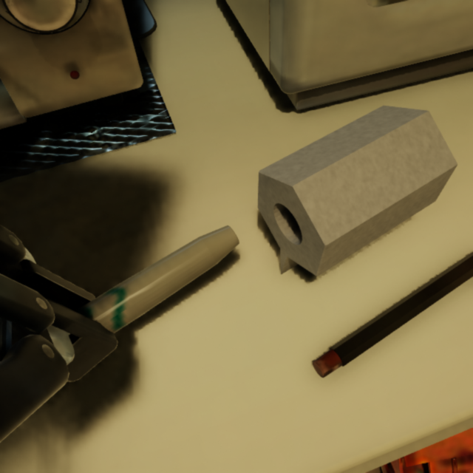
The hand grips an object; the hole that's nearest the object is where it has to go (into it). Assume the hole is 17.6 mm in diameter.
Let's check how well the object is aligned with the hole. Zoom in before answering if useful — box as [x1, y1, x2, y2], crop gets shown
[120, 130, 340, 350]
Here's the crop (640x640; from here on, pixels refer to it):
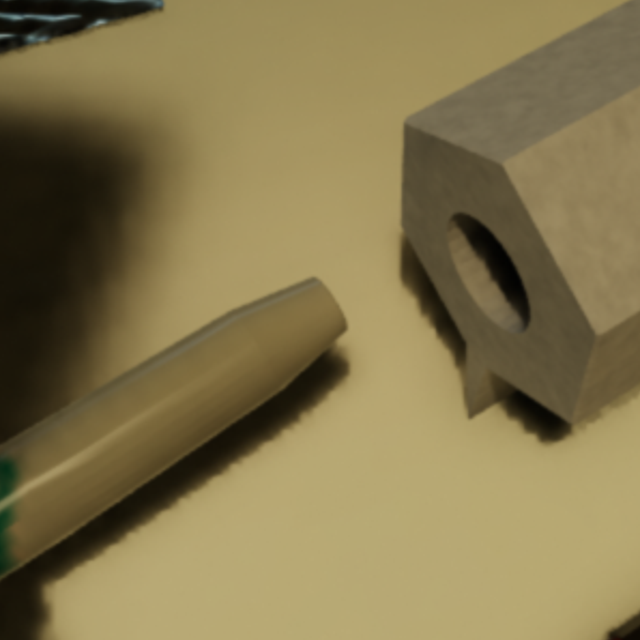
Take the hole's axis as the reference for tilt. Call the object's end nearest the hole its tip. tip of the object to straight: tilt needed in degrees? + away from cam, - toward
+5°
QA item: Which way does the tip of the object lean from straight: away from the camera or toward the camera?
The tip leans 5° toward the camera.
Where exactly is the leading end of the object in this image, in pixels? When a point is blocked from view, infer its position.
[331, 302]
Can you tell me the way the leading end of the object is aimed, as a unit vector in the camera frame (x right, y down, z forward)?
[0.83, -0.53, 0.19]
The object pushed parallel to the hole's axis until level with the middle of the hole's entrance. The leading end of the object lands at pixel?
[439, 241]
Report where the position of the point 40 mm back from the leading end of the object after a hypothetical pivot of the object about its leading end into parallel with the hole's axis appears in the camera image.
[59, 455]
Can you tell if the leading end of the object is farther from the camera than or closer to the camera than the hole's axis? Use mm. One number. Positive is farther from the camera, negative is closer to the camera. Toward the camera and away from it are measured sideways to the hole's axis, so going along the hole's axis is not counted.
+8.8
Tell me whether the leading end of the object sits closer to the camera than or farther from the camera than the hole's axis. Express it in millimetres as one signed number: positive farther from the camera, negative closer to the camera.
+8.8
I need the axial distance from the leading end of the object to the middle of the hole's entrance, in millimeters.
17.7 mm
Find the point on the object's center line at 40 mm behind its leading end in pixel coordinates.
[68, 469]
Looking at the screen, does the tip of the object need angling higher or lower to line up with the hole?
Lower
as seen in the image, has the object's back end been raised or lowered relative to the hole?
it's been lowered.
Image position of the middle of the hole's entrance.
[487, 273]
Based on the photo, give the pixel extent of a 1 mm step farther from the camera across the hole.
3.0
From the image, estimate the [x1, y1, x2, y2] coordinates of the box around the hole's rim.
[447, 213, 530, 333]
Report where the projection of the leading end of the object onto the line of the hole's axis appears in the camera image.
[374, 339]
